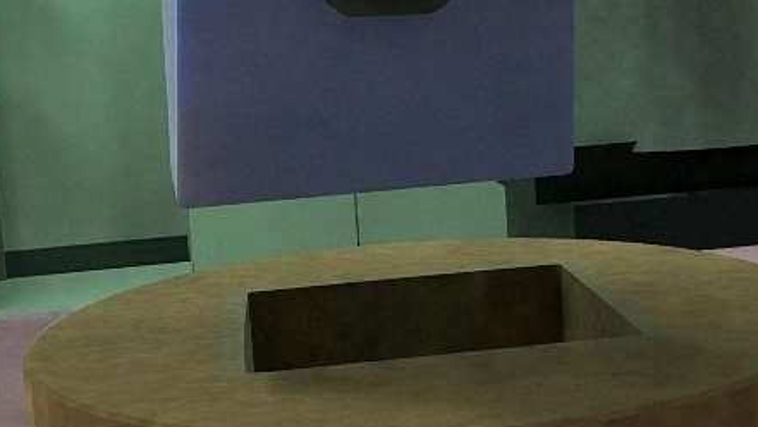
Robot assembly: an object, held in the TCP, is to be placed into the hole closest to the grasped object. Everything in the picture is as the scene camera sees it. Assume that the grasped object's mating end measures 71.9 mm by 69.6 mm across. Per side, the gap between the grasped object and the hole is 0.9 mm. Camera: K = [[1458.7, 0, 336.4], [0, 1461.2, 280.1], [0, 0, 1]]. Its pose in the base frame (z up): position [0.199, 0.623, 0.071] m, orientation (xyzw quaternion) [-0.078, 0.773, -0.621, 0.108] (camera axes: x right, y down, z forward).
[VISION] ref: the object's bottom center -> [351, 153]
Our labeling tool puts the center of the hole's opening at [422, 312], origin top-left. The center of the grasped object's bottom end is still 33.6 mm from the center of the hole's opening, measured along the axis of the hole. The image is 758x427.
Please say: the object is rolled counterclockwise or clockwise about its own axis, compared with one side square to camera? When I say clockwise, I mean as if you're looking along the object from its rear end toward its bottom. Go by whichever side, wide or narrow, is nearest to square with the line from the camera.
counterclockwise

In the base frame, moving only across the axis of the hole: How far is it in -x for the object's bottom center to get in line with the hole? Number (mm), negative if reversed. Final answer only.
+11.2

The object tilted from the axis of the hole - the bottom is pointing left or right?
left

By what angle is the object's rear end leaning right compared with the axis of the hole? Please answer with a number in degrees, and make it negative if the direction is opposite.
+2

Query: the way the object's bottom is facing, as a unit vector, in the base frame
[0.05, -0.08, -1.00]

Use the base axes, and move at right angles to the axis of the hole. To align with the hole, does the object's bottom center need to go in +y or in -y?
-y

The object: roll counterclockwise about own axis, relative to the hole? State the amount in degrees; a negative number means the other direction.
+4

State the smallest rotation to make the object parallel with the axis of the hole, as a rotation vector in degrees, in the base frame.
[5, 3, 0]

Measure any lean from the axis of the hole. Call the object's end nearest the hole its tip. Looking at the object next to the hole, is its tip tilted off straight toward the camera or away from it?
Its tip is tilted off away from the camera.

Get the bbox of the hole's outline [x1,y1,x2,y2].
[239, 263, 649, 373]

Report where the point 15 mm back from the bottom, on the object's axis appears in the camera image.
[347, 78]

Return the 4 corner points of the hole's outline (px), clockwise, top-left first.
[239, 291], [559, 263], [649, 337], [245, 373]

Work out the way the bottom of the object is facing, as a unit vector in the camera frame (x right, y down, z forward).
[0.05, 0.95, 0.30]

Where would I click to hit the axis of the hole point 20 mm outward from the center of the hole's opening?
[416, 215]

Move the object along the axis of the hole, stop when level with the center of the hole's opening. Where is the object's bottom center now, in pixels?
[362, 319]

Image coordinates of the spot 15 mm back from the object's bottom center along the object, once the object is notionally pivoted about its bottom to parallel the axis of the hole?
[345, 77]
